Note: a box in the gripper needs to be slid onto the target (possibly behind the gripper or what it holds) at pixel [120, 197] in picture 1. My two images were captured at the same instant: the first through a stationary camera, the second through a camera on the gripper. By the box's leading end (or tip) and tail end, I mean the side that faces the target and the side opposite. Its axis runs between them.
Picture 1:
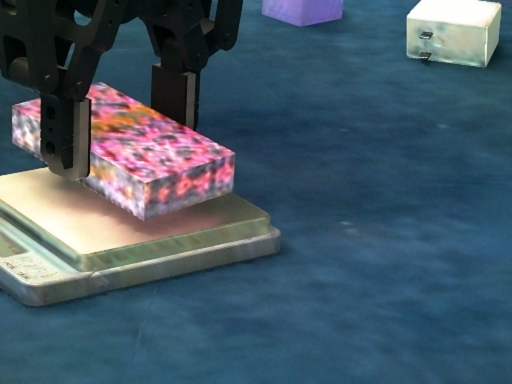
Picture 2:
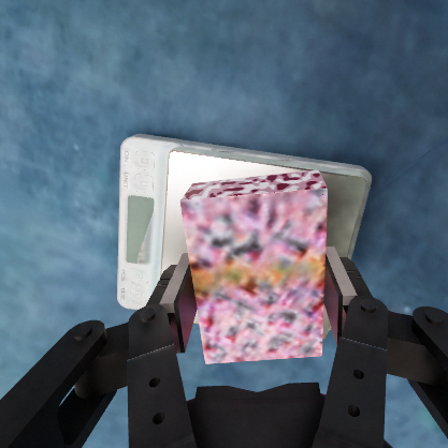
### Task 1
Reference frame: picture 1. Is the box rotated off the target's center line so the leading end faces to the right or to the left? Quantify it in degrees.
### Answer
left, 5 deg
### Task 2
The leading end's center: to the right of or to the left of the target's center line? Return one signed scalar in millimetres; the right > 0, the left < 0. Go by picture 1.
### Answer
-0.8
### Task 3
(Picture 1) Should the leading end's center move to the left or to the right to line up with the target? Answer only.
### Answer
right
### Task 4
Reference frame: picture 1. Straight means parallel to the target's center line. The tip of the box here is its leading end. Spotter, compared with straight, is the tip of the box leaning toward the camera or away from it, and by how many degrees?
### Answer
Away from the camera, 4°
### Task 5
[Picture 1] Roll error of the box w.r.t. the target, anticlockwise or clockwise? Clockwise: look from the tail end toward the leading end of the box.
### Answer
anticlockwise
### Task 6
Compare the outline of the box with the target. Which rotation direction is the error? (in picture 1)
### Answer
Counterclockwise
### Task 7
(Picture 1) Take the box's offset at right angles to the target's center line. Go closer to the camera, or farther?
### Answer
Closer.
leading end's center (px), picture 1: (119, 166)
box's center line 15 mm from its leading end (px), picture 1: (122, 136)
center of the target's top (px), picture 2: (254, 253)
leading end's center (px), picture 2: (259, 261)
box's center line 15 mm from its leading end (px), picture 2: (259, 283)
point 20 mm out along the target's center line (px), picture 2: (254, 276)
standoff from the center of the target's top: 13.1 mm
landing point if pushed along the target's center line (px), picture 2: (259, 247)
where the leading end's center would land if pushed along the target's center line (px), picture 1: (118, 193)
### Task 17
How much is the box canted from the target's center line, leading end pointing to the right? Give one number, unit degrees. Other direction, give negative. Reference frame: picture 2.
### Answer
-1
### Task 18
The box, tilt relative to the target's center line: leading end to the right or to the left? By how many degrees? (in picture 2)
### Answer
left, 1 deg
